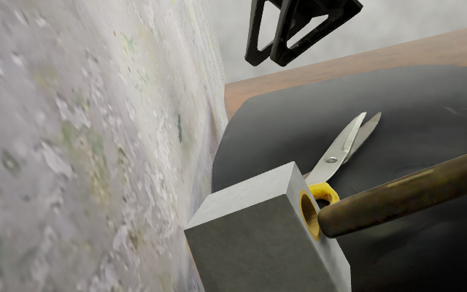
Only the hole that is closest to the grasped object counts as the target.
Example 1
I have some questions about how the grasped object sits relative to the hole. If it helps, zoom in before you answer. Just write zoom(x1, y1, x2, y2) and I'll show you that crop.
zoom(220, 70, 440, 290)
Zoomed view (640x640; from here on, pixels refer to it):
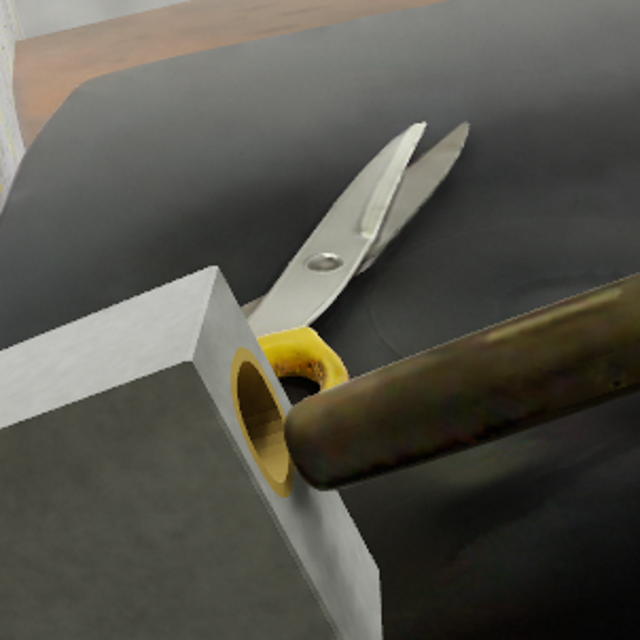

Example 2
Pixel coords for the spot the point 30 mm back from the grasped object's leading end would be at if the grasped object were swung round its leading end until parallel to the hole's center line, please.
(536, 377)

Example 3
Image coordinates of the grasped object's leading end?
(296, 451)

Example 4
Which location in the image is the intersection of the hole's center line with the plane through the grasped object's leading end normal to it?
(276, 415)

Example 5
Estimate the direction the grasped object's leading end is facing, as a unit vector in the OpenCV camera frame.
[-0.80, 0.42, 0.43]

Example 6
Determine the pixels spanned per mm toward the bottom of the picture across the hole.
8.1

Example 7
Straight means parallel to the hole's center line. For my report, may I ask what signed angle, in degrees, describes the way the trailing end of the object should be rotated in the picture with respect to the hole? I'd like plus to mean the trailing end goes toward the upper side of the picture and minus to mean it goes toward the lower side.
-2°

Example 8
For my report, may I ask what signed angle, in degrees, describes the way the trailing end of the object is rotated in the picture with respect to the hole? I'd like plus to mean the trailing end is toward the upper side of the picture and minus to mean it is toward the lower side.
+2°

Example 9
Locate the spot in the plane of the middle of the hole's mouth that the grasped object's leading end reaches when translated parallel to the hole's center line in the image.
(283, 456)

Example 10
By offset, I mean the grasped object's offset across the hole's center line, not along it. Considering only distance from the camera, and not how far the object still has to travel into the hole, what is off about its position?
It is too far from the camera

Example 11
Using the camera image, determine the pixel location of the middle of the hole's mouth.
(263, 419)
